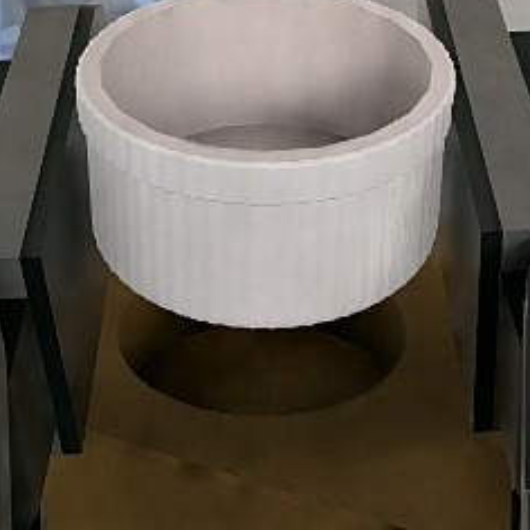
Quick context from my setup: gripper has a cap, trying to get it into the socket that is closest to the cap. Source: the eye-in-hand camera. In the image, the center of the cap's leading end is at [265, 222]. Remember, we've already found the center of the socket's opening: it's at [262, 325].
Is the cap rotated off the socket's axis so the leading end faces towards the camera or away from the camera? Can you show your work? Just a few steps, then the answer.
If it were straight, the cap would be seen about 62° from end-on
It's seen about 55° from end-on
Its back end leans 62 - 55 = 7° towards the camera, so its leading end points away from the camera
Answer: Away
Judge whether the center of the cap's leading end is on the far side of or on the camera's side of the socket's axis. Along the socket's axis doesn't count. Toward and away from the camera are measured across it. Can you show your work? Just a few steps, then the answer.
Leading end at [265, 222], socket at [262, 325]
Gap along the axis ≈ 23.0 mm
Pushed straight in, it lands at [264, 437]
Its miss has a component of 110.5 px towards the camera
Scale that way ≈ 5.76 px/mm
Offset = 110.5 / 5.76 = 19.2 mm
Answer: Camera's side
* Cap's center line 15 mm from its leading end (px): [266, 77]
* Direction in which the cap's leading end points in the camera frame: [-0.01, 0.91, 0.42]
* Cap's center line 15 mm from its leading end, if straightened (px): [266, 68]
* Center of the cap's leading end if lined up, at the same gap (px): [263, 135]
